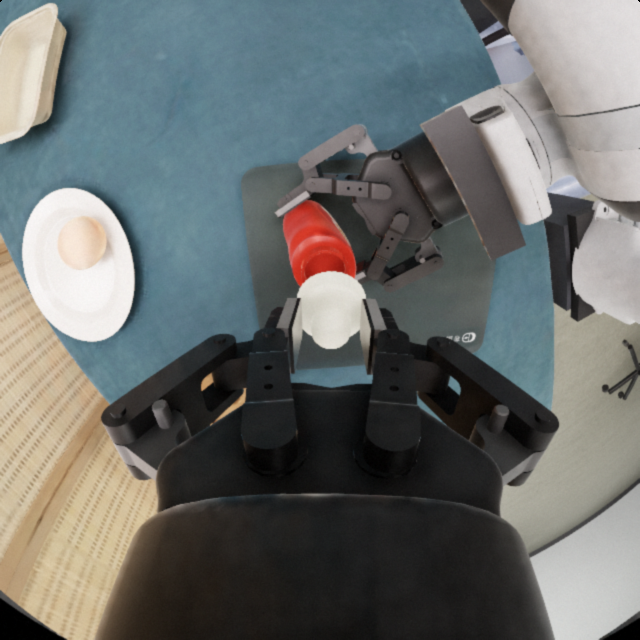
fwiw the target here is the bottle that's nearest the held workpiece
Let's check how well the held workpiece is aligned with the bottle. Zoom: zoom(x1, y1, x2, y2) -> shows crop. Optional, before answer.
zoom(230, 190, 390, 350)
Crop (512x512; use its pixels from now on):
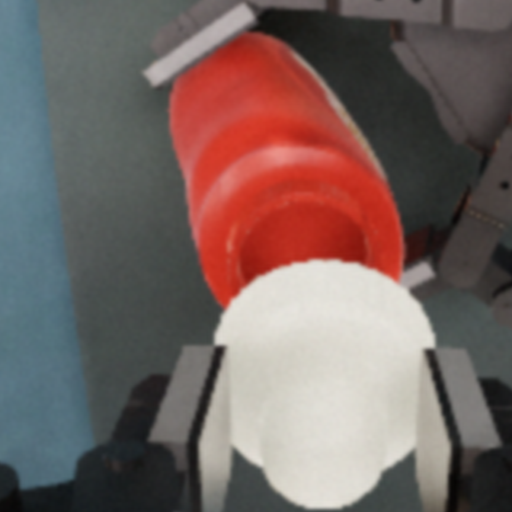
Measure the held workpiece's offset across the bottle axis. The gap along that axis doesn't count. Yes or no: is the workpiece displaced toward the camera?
No
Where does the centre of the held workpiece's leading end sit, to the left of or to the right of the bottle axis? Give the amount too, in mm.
right, 0.1 mm
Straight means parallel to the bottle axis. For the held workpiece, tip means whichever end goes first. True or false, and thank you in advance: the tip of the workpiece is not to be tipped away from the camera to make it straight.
False
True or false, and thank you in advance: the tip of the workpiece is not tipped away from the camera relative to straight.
True
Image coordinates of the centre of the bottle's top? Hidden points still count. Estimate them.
(305,268)
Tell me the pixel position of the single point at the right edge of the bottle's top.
(383,252)
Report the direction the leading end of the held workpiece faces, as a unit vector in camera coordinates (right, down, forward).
[0.04, -0.63, 0.78]
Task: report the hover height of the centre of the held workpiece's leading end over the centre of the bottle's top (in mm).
21.9 mm
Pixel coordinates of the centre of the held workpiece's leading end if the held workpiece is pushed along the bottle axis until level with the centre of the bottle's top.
(315,313)
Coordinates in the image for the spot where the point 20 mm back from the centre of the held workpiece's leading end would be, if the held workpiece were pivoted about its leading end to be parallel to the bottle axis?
(334,403)
